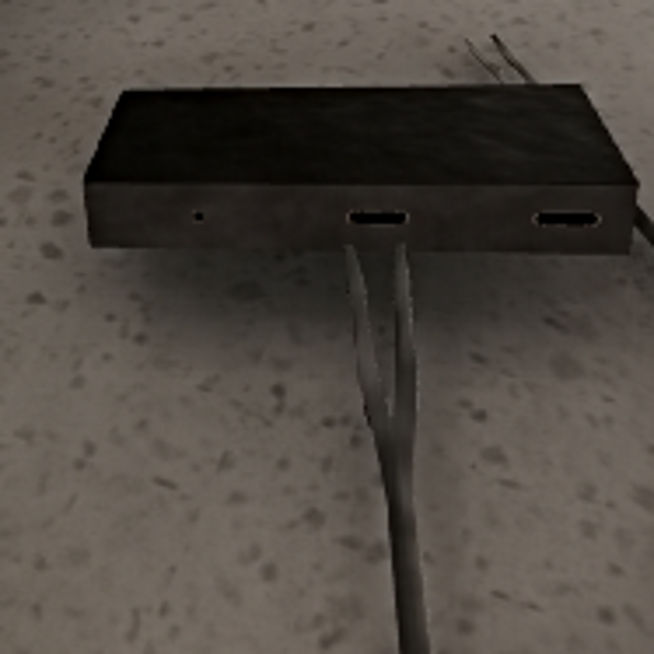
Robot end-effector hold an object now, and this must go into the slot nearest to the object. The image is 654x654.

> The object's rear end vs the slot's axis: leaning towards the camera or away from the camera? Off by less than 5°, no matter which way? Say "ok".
away

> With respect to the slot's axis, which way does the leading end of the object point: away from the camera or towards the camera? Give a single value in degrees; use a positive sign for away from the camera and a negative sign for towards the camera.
-10

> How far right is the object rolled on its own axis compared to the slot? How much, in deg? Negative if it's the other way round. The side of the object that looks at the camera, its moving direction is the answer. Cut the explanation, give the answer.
-2

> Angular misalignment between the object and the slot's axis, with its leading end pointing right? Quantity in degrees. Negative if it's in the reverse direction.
0

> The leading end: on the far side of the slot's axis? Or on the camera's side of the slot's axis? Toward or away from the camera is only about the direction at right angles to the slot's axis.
camera's side

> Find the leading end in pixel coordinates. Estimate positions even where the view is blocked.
(374, 245)

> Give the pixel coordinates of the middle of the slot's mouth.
(377, 217)

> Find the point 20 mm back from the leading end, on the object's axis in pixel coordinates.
(387, 373)

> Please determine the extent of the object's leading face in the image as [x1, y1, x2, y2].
[345, 242, 403, 249]

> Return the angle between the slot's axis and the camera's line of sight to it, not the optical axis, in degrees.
30

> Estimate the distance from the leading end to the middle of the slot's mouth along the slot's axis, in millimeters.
18.2

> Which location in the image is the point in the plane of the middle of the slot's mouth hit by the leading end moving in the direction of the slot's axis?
(367, 175)

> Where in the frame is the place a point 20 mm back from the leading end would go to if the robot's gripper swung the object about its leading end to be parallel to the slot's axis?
(384, 347)
